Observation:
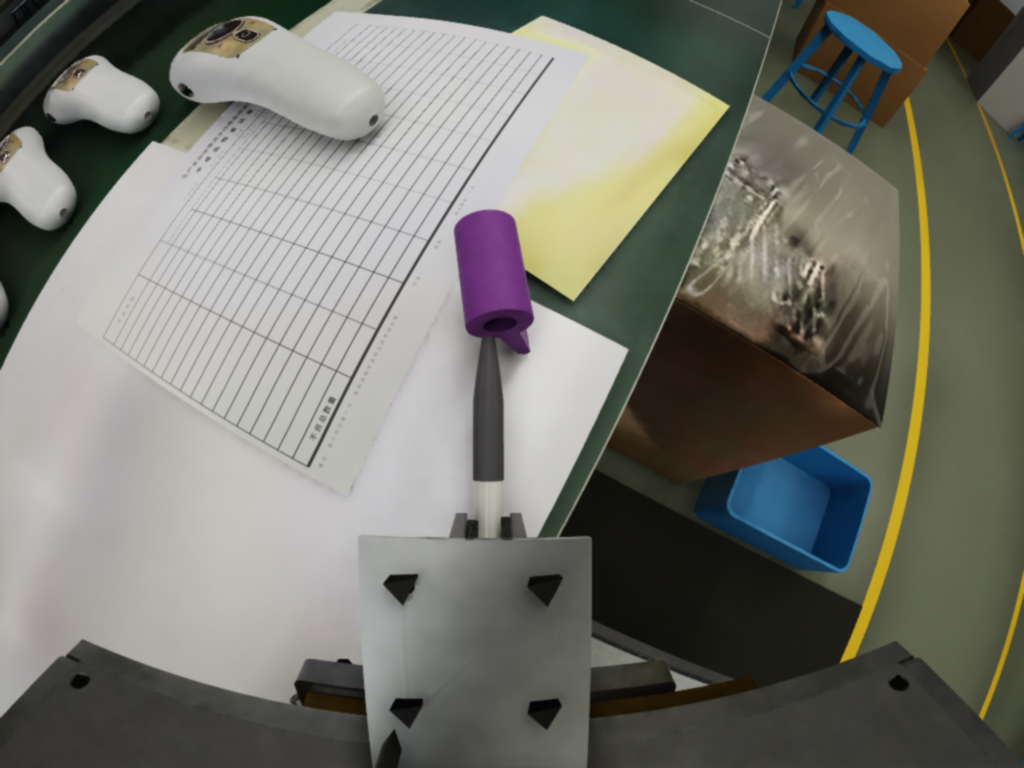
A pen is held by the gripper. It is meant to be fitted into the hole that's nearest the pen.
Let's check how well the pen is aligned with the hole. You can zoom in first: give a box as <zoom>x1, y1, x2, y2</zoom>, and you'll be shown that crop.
<zoom>410, 300, 570, 460</zoom>
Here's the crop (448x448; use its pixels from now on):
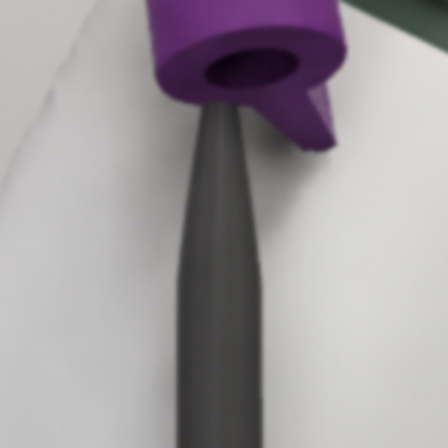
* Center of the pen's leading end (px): (219, 103)
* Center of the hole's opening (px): (252, 69)
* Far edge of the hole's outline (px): (254, 88)
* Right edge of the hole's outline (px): (299, 62)
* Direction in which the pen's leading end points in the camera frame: [0.00, -1.00, 0.08]
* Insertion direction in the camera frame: [-0.15, -0.95, 0.28]
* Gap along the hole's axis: 3.1 mm
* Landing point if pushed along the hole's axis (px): (216, 80)
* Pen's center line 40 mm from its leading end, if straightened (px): (266, 423)
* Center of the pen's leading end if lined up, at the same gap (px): (255, 92)

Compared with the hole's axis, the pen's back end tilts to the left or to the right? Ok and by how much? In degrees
Left, 9 degrees

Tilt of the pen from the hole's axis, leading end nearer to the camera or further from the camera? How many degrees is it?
Nearer, 12 degrees

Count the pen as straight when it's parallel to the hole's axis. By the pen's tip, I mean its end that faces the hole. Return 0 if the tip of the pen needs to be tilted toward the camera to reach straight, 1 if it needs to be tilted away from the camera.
1

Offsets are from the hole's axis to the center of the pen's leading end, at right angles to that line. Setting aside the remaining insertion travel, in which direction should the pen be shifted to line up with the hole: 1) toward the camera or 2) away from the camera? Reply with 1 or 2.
1

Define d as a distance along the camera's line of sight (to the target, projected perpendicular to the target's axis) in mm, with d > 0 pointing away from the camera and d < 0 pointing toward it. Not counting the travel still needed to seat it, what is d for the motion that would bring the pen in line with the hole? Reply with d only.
-1.7
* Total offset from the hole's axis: 4.9 mm
